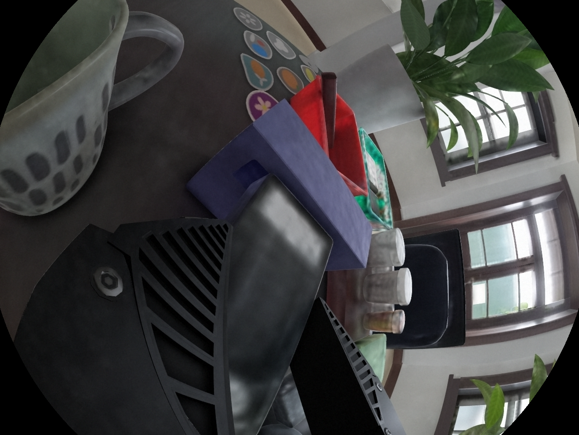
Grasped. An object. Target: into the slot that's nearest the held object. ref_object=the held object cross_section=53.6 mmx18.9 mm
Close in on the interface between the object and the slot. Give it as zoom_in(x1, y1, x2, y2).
zoom_in(130, 70, 450, 390)
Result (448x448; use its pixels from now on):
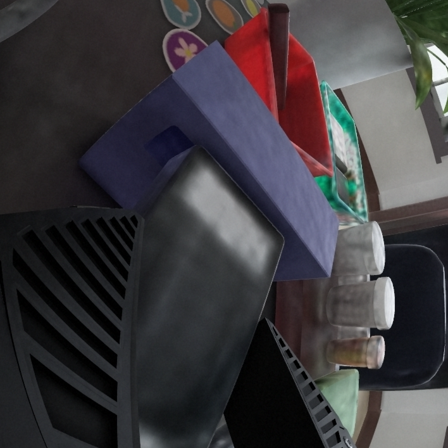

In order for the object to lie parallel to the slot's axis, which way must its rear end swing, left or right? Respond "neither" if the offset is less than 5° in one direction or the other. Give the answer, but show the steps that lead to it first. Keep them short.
Leading end at x=231, y=199
50 mm back along its center line: x=173, y=316
If it were straight, that would be at x=174, y=317
The difference has a component of 1.4 px left
At about 3.35 px/mm, that's 1.4 / 3.35 = 0.4 mm
Its rear end leans asin(0.4 / 50) = 0° that way
=> neither

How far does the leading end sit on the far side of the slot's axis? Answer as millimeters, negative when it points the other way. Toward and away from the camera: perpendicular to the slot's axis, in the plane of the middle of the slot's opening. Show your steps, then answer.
Leading end at x=231, y=199, slot at x=209, y=189
Gap along the axis ≈ 1.8 mm
Pushed straight in, it lands at x=233, y=195
Its miss has a component of 5.5 px towards the camera
Scale that way ≈ 1.59 px/mm
Offset = 5.5 / 1.59 = 3.5 mm
=> -3.5

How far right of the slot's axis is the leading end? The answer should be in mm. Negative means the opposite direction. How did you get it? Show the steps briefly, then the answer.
Leading end at x=231, y=199, slot at x=209, y=189
Gap along the axis ≈ 1.8 mm
Pushed straight in, it lands at x=233, y=195
Its miss has a component of 24.1 px right
Scale that way ≈ 2.55 px/mm
Offset = 24.1 / 2.55 = 9.5 mm
=> 9.5

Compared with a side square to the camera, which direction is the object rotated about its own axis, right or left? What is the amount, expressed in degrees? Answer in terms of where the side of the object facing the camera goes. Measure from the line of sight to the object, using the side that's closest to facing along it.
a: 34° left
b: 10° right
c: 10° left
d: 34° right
d
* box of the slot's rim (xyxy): [144, 126, 268, 238]
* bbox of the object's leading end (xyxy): [174, 144, 281, 242]
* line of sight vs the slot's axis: 52°
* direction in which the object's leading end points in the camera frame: [0.36, -0.71, 0.60]
